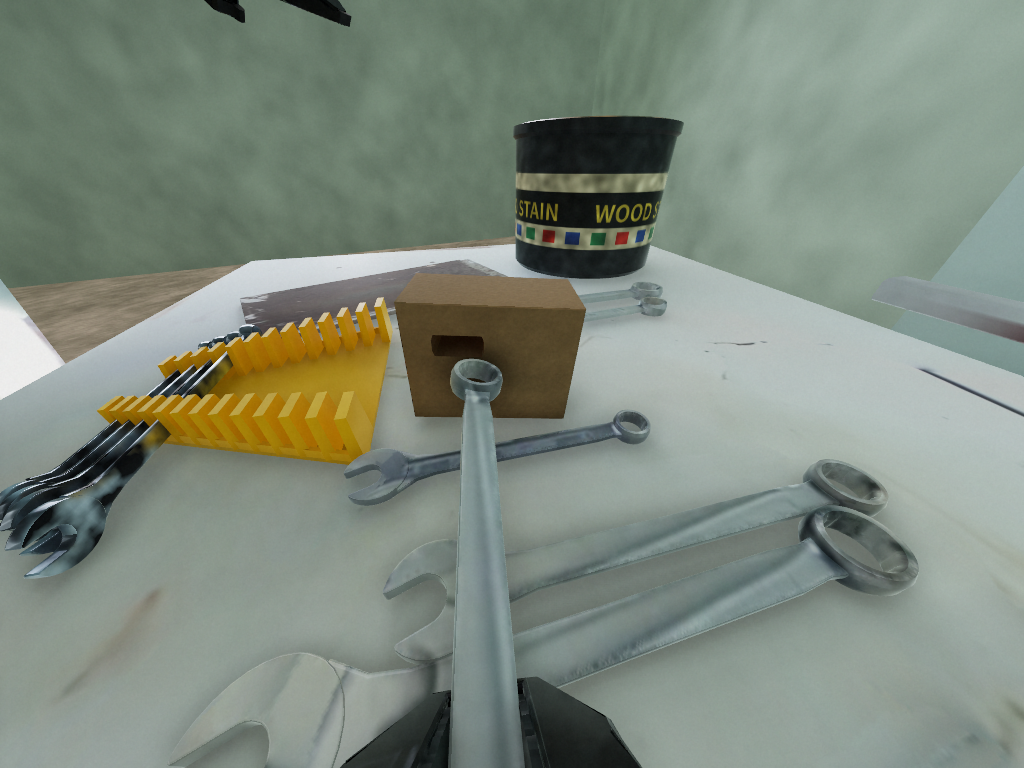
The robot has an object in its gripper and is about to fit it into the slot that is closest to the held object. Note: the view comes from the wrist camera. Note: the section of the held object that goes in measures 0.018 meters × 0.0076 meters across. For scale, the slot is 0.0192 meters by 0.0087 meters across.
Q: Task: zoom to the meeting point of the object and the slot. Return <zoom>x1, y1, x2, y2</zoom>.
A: <zoom>380, 280, 620, 520</zoom>
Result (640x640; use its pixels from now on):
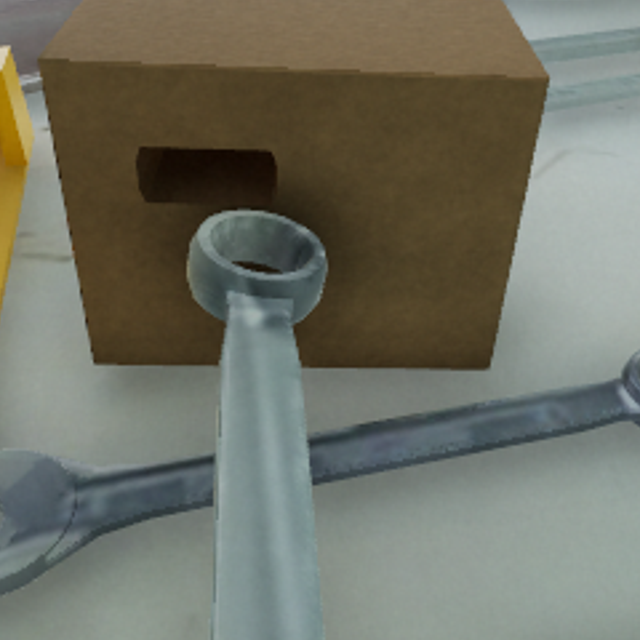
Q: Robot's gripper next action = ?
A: Swing the object's rear end 4 deg to the left and 2 deg further from the camera, pivoting on its leading end. Turn it 11 deg anticlockwise, as seen from its rear end. Shift the object 7.9 mm to the left and 5.5 mm nearer to the camera. Then slide it straight in.
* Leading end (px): (256, 231)
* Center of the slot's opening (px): (207, 177)
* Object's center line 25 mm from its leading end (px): (259, 344)
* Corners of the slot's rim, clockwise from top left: (133, 146), (277, 150), (277, 206), (140, 202)
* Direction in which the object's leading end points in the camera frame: [-0.11, -0.57, 0.82]
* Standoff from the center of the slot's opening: 3.0 mm
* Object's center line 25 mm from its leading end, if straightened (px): (243, 349)
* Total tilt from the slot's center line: 4 deg
